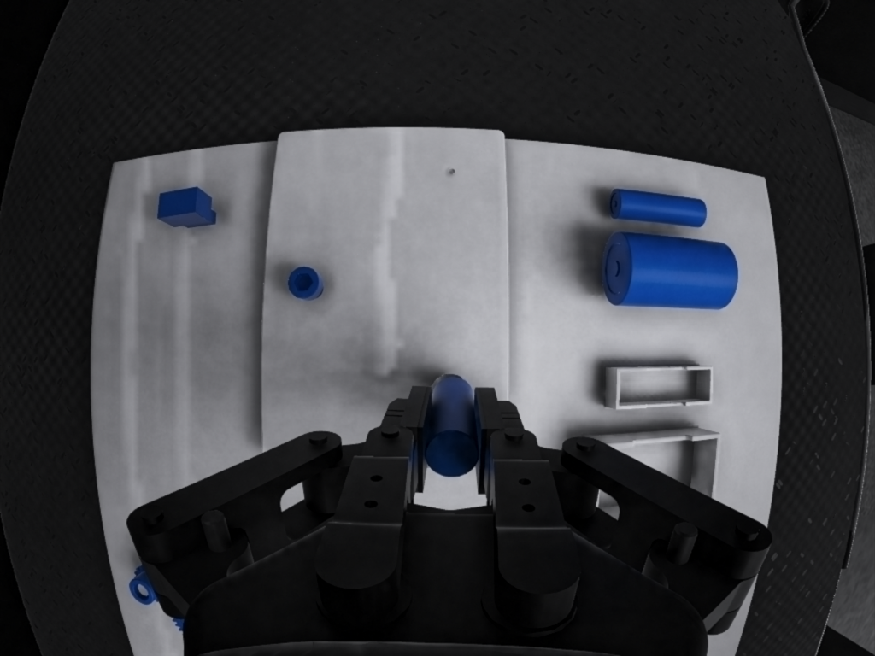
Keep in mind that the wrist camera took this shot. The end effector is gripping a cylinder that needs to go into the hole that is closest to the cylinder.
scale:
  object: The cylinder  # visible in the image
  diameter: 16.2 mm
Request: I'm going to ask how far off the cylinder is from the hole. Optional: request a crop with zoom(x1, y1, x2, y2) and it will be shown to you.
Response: zoom(350, 330, 490, 470)
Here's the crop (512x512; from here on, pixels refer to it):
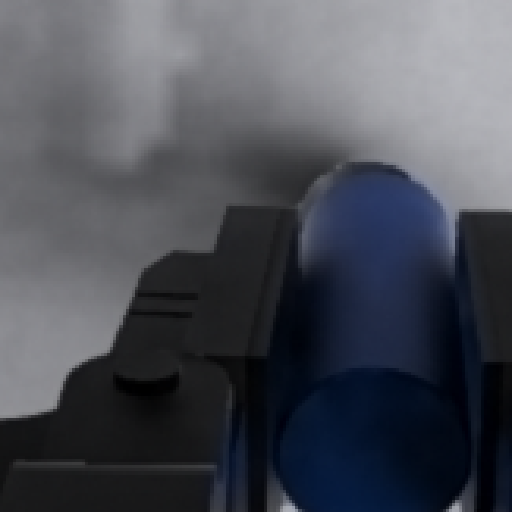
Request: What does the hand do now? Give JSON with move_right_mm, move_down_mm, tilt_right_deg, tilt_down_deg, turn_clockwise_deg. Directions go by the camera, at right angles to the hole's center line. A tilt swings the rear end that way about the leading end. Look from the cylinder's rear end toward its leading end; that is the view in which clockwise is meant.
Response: {"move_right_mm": -0.7, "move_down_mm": 0.0, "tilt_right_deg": 4, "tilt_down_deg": -16, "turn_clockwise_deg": 0}
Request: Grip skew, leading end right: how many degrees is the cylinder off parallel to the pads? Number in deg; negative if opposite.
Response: -0.2
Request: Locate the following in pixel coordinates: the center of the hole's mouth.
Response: (367, 236)
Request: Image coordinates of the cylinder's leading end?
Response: (377, 241)
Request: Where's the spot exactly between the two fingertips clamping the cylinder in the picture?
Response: (376, 329)
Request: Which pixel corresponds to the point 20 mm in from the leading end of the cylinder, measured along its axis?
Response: (376, 315)
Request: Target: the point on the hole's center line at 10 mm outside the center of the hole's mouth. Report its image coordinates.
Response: (373, 244)
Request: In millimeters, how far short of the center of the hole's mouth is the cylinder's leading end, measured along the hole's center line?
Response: Can't tell exactly from nearly end-on: probably 0 to 18 mm. A side view would settle it.
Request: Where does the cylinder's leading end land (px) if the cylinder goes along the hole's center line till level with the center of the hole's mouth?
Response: (373, 236)
